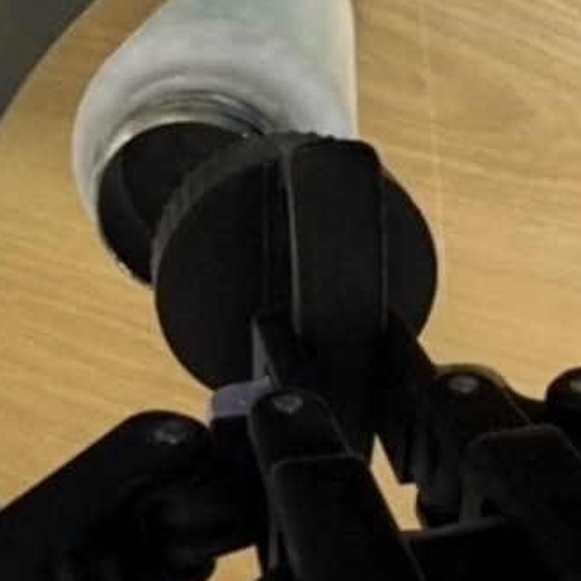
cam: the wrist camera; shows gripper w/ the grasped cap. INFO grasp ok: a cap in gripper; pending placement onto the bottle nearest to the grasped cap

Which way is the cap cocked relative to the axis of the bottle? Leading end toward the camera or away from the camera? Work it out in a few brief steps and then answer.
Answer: Leading end at (286, 257)
50 mm back along its center line: (325, 355)
If it were straight, that would be at (268, 373)
The difference has a component of 27.0 px toward the camera
At about 3.92 px/mm, that's 27.0 / 3.92 = 6.9 mm
Its tail end leans asin(6.9 / 50) = 8° that way, so its leading end points away from the camera
=> away
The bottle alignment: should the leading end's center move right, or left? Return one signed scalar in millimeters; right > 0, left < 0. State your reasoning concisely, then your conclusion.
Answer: Leading end at (286, 257), bottle at (190, 215)
Gap along the axis ≈ 11.3 mm
Pushed straight on, it lands at (289, 237)
Its miss has a component of 101.3 px right
Scale that way ≈ 3.71 px/mm
Offset = 101.3 / 3.71 = 27.3 mm
=> -27.3
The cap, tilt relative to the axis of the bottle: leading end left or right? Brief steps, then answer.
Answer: Leading end at (286, 257)
50 mm back along its center line: (325, 355)
If it were straight, that would be at (268, 373)
The difference has a component of 49.2 px right
At about 4.86 px/mm, that's 49.2 / 4.86 = 10.1 mm
Its tail end leans asin(10.1 / 50) = 12° that way, so its leading end points left
=> left
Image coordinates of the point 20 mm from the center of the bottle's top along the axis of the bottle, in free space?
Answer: (176, 249)
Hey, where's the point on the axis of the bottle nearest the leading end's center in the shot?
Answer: (183, 234)
